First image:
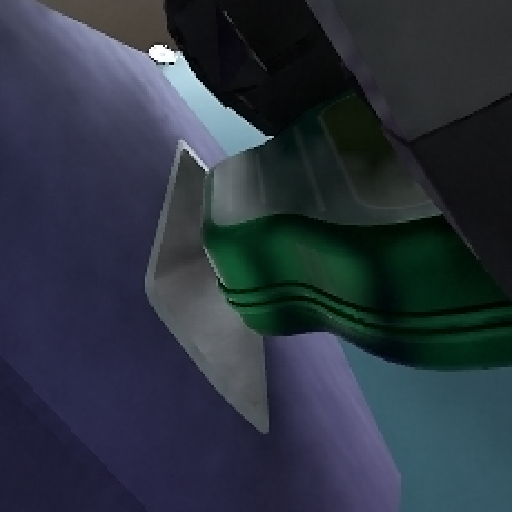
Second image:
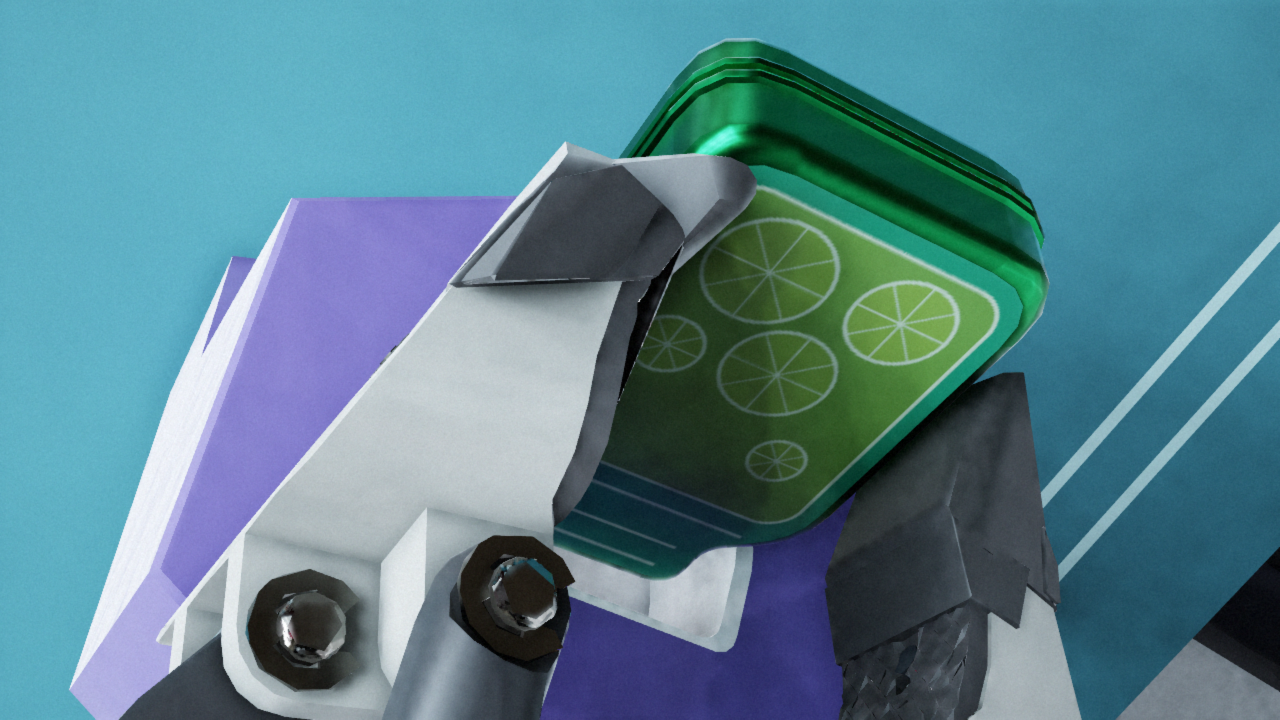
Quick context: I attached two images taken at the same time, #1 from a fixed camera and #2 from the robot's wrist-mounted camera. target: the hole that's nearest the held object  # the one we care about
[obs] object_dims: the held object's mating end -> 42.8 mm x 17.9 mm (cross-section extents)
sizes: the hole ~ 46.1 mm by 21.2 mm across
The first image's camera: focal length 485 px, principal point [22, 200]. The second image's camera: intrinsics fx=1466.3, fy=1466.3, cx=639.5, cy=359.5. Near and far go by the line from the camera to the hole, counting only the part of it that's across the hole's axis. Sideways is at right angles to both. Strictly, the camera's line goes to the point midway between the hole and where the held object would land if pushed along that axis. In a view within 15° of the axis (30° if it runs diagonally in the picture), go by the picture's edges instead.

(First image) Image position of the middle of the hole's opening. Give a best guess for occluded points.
[214, 250]

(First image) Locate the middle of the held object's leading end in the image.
[216, 248]

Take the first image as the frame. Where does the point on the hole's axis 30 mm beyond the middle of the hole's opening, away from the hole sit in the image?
[444, 139]

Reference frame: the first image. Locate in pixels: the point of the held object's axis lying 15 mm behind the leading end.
[329, 218]

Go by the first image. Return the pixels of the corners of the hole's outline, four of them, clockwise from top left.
[183, 143], [250, 226], [264, 426], [149, 294]

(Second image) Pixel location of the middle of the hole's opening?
[576, 506]

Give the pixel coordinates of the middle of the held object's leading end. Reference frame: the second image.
[583, 510]

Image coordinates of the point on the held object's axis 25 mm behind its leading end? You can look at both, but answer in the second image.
[690, 390]

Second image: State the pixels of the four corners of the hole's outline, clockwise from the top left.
[427, 365], [743, 498], [724, 645], [384, 516]

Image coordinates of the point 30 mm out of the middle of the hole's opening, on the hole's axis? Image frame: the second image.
[700, 404]

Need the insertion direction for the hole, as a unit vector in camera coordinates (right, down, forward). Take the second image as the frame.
[-0.48, 0.44, 0.76]

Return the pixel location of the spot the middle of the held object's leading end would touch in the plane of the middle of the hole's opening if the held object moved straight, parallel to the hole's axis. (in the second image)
[581, 512]

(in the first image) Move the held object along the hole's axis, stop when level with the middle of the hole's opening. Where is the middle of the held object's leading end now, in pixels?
[211, 250]

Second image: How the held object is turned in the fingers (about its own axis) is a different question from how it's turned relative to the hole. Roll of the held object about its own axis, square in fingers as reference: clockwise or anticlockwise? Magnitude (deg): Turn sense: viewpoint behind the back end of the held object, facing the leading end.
1° anticlockwise

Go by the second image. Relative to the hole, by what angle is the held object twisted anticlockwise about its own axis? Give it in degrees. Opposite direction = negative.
+2

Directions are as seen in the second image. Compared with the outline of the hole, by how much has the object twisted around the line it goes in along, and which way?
Anticlockwise, 2°.

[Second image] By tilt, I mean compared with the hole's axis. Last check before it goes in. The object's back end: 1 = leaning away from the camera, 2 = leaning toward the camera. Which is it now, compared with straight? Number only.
1

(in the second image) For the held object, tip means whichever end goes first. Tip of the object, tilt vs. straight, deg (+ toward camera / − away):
10°

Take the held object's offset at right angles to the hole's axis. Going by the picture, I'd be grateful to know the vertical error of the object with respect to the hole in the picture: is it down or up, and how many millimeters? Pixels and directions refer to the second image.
Down, 0.9 mm

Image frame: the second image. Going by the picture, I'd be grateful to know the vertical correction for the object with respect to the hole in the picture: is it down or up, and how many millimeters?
Up, 0.9 mm

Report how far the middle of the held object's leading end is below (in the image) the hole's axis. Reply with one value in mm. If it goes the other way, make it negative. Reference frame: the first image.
-0.2
